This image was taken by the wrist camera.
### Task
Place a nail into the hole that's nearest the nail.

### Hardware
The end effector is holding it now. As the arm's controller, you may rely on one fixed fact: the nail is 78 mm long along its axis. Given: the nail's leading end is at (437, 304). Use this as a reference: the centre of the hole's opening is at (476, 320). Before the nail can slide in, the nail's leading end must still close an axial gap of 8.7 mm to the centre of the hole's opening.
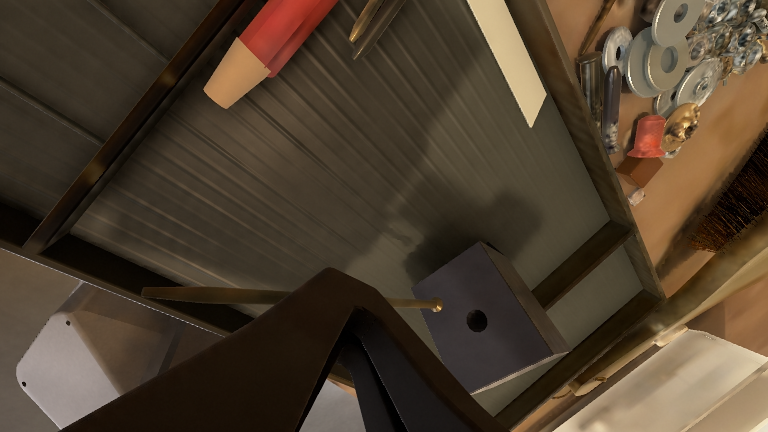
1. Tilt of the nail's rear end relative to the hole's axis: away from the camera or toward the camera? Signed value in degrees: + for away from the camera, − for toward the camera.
1
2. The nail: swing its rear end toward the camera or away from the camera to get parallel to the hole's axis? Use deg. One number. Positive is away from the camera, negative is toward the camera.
-1
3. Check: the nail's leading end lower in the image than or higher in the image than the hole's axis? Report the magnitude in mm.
Higher, 3 mm
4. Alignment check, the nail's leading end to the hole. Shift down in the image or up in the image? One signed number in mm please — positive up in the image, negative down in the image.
-3
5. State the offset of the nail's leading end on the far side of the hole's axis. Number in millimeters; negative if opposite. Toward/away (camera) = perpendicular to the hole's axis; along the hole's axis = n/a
10
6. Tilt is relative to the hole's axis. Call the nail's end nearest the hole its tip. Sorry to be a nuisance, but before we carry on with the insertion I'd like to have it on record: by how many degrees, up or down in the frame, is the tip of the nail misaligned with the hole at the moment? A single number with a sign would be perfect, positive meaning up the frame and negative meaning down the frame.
+3°
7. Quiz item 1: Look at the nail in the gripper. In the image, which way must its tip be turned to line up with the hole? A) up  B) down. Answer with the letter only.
B
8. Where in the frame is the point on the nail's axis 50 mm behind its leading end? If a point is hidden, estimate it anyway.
(312, 299)
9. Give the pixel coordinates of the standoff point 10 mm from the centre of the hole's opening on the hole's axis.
(463, 319)
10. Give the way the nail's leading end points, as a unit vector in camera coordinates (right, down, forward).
[0.64, 0.24, 0.73]
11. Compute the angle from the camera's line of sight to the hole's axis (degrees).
22°
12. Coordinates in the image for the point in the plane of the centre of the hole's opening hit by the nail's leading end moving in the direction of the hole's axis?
(449, 306)
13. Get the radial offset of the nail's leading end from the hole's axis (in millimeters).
10 mm
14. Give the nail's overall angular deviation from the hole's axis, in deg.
3°
